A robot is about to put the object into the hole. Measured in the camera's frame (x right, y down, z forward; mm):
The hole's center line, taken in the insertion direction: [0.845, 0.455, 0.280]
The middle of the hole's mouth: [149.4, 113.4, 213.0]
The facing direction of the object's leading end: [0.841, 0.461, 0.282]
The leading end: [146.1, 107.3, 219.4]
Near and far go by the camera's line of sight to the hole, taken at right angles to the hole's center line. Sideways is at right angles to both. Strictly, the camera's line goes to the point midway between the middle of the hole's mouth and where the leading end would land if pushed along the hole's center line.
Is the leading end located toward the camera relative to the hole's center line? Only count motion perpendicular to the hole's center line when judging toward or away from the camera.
no

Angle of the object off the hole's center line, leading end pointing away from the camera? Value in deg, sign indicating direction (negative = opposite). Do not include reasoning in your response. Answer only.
0.2

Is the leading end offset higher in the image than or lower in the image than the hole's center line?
higher

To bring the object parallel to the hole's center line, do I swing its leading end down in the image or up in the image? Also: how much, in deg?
0.4 deg up
